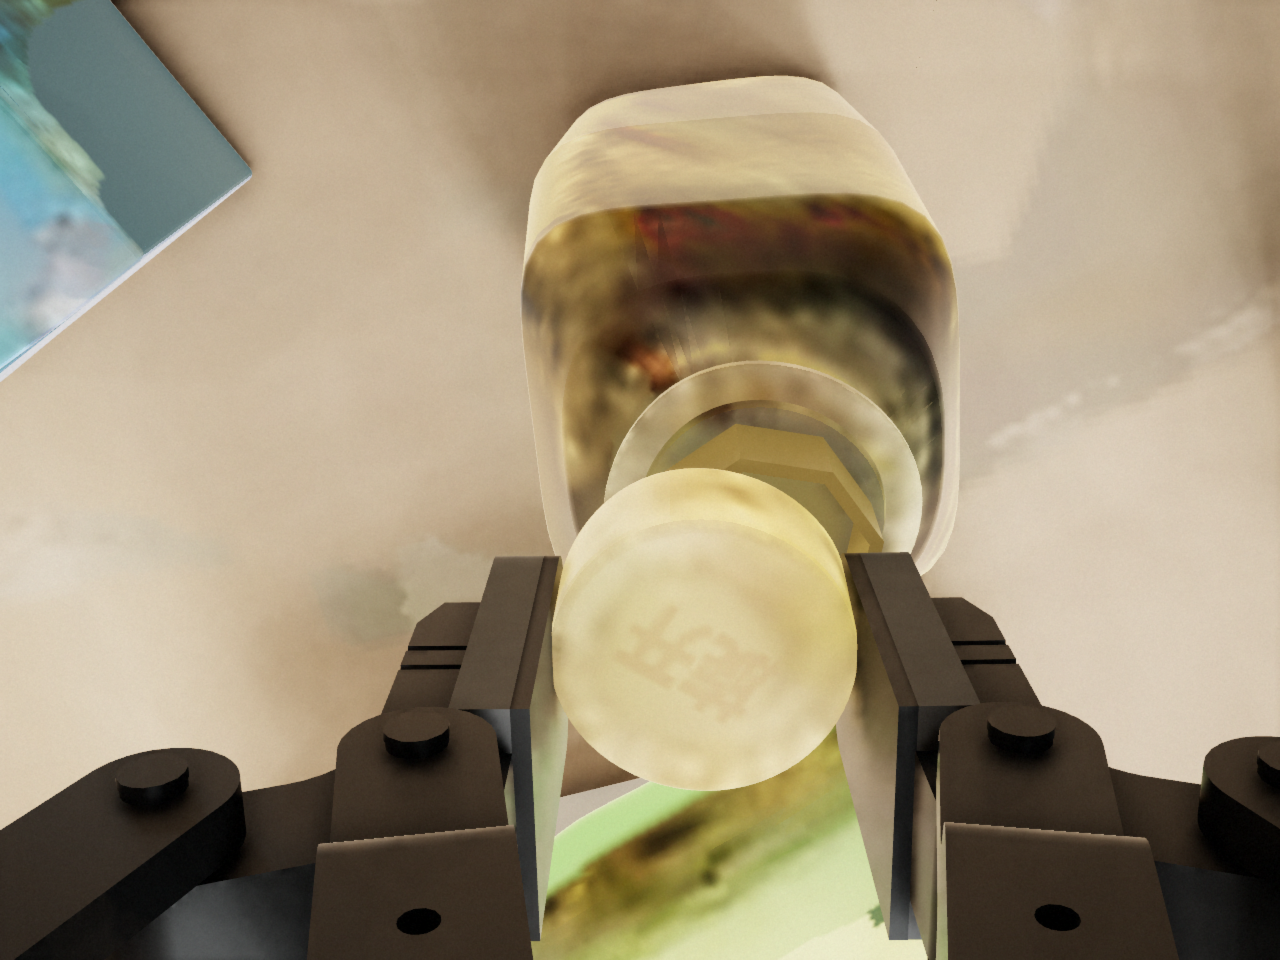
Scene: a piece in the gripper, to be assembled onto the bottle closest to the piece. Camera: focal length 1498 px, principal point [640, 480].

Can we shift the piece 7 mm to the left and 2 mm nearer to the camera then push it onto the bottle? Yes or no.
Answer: No. That move goes the wrong way. Swing the piece's tail end 3.7 degrees further from the camera, pivoting on its leading end. Move the piece 7 mm to the right and 2 mm nearer to the camera. Then slide it straight on.
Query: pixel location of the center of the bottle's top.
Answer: [766, 567]
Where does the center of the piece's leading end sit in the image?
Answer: [701, 599]
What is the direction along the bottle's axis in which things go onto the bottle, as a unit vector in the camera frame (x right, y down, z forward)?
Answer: [0.01, -0.37, 0.93]
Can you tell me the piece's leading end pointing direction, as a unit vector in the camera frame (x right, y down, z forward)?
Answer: [-0.01, -0.31, 0.95]
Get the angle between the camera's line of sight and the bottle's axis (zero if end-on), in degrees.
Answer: 25.6 degrees
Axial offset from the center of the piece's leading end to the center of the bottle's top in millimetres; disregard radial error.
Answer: 2 mm
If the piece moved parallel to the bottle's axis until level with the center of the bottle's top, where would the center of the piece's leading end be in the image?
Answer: [701, 590]
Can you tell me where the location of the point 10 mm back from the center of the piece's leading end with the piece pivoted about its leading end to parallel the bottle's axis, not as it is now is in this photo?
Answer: [704, 645]
